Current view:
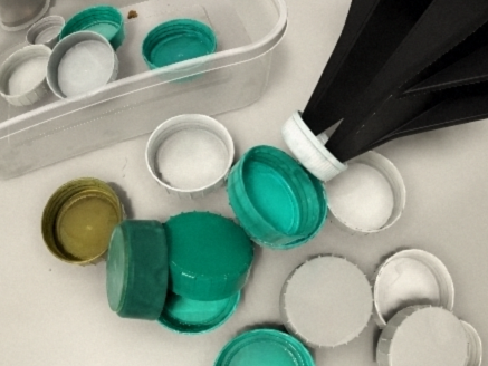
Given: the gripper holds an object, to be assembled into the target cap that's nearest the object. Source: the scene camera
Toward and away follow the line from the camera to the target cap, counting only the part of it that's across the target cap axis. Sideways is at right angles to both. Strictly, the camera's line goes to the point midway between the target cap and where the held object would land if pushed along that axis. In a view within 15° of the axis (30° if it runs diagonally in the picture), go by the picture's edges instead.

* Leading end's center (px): (302, 155)
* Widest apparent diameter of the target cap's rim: 98 px
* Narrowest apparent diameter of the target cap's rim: 60 px
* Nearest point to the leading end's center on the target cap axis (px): (312, 169)
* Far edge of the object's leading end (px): (309, 153)
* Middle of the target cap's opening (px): (283, 189)
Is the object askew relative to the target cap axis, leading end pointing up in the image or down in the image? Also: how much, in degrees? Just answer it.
Down, 6 deg
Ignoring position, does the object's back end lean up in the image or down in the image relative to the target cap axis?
Up
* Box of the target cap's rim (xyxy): [243, 147, 318, 234]
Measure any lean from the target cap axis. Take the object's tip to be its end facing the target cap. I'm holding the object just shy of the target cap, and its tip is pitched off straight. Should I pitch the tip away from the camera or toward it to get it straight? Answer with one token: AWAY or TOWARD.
AWAY
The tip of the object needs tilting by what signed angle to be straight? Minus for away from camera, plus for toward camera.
-20°
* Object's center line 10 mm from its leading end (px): (322, 137)
